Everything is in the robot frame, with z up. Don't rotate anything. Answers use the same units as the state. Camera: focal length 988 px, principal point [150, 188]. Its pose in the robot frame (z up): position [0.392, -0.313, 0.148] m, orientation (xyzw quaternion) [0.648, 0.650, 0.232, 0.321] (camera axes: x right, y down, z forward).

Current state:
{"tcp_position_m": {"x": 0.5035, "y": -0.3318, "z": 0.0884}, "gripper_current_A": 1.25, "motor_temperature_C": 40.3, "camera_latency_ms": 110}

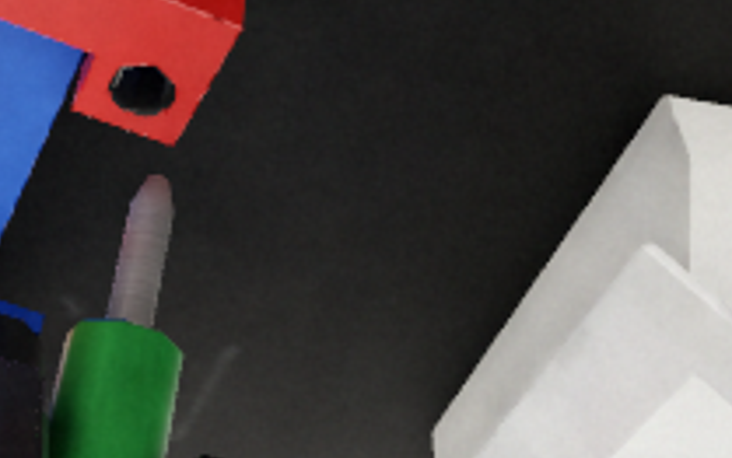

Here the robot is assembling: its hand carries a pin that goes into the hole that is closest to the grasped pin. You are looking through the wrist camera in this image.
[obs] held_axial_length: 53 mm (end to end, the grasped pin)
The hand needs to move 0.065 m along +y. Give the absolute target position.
{"x": 0.5035, "y": -0.2668, "z": 0.0884}
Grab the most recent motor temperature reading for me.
40.3 C
